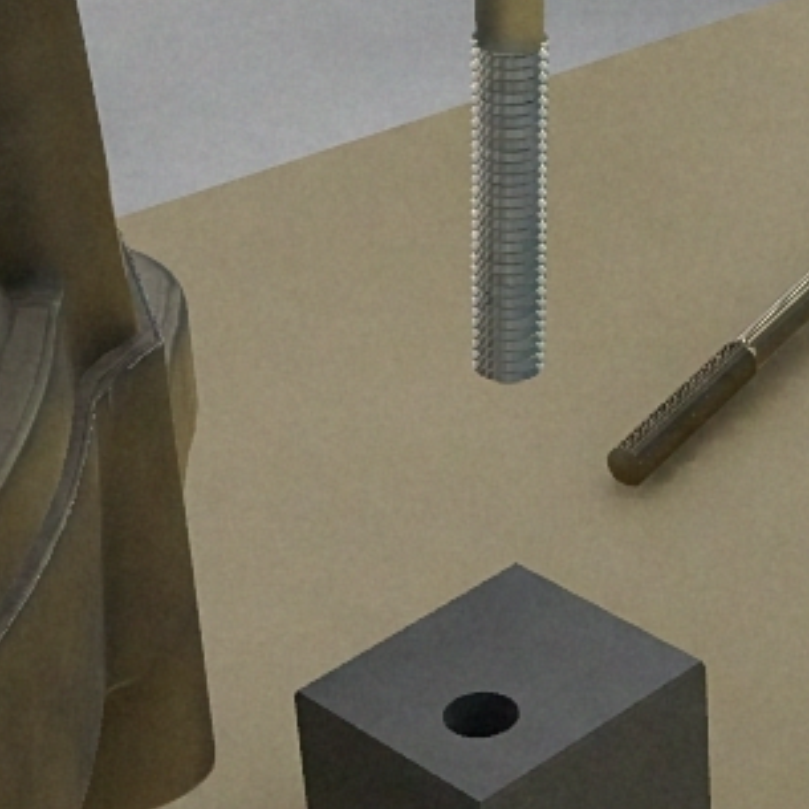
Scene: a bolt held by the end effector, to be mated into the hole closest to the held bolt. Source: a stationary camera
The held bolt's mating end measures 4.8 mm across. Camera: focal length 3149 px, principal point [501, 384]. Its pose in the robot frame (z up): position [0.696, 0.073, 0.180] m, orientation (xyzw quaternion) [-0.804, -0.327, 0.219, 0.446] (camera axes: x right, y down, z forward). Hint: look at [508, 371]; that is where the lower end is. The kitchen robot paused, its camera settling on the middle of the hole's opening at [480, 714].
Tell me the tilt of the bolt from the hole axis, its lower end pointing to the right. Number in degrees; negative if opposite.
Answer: -4
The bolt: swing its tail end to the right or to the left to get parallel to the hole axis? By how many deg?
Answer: Left, 4°
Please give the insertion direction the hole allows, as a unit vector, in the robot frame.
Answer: [0.00, 0.00, -1.00]
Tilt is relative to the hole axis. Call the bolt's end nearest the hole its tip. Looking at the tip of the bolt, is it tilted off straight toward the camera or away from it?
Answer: Away
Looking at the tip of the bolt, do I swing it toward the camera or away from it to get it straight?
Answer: Toward
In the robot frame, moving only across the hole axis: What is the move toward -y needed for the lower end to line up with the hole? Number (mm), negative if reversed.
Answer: 1
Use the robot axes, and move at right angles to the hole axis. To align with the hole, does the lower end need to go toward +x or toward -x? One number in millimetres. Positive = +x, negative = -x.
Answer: -4
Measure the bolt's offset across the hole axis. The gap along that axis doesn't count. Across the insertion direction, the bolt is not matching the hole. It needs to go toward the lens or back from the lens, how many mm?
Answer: Back from the lens, 2 mm.
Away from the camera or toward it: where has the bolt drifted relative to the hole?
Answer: Toward it
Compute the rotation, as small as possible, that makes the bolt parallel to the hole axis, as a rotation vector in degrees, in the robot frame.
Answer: [1, -4, 0]
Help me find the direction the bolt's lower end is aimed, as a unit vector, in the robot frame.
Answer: [-0.06, -0.03, -1.00]
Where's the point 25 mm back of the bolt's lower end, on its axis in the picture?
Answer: [509, 25]
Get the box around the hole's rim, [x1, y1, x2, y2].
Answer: [442, 691, 519, 738]
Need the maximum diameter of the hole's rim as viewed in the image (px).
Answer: 78 px
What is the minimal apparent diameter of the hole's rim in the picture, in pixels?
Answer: 46 px
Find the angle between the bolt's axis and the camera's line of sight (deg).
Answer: 58°
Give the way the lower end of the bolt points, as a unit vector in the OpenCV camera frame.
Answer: [0.00, 0.85, 0.53]
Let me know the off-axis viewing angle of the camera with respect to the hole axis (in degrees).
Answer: 54°
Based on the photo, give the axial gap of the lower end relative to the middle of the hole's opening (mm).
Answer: 29 mm
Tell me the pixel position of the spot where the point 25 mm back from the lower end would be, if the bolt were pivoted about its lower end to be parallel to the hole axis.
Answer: [484, 21]
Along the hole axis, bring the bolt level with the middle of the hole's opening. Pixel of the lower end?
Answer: [532, 730]
